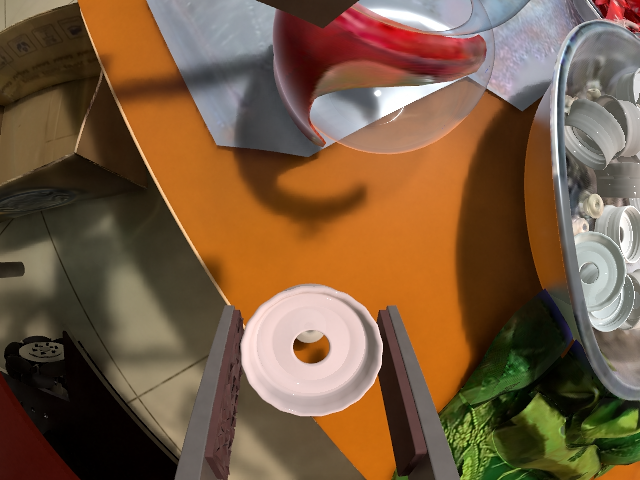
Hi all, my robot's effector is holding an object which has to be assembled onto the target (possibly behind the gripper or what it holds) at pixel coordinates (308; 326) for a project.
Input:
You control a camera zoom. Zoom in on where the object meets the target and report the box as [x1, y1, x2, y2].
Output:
[240, 250, 390, 400]
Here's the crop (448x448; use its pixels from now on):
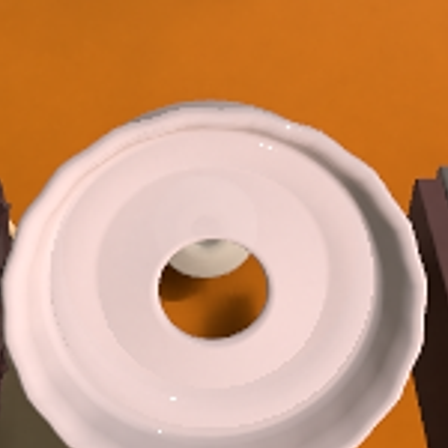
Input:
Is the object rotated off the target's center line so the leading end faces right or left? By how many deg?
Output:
0°
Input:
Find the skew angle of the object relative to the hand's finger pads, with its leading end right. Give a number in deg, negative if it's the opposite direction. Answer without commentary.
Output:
0
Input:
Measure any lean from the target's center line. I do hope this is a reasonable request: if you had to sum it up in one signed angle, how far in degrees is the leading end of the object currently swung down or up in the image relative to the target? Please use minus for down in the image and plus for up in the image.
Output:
+3°
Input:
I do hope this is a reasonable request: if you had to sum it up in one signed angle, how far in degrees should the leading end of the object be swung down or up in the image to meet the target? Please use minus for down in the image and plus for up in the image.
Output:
-3°
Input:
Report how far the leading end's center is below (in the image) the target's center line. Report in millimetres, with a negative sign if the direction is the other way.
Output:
-3
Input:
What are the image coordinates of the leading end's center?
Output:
x=209, y=254
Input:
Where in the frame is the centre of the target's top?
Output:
x=205, y=228
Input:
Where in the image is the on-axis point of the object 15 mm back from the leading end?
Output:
x=212, y=293
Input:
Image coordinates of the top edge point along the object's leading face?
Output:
x=209, y=99
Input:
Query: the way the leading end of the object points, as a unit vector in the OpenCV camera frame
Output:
[-0.05, -0.02, 1.00]
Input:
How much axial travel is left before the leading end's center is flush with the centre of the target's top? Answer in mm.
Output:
Can't tell exactly when looking along the axis: about 14 to 31 mm. A side view would settle it.
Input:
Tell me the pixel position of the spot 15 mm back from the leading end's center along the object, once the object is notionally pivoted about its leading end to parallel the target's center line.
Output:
x=212, y=288
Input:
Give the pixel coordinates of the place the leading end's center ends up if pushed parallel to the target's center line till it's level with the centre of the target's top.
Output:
x=206, y=209
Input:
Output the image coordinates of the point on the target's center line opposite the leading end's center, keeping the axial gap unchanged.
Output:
x=208, y=278
